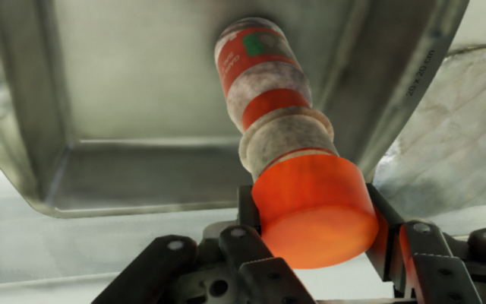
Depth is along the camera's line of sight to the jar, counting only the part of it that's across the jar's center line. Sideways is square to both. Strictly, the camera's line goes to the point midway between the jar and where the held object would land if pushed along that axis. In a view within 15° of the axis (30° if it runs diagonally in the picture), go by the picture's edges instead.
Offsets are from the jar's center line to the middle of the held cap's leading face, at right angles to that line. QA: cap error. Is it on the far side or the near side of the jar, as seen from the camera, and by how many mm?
Near side, 8.9 mm
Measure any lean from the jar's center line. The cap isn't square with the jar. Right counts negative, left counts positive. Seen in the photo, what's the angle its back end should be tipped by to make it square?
-9°
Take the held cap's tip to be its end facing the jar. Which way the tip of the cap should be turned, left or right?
It should be turned to the left.
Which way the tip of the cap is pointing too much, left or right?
It points too much to the right.
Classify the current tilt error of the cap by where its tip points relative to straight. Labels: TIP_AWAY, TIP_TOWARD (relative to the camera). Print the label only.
TIP_TOWARD
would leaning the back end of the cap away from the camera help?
no
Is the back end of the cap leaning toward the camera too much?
No
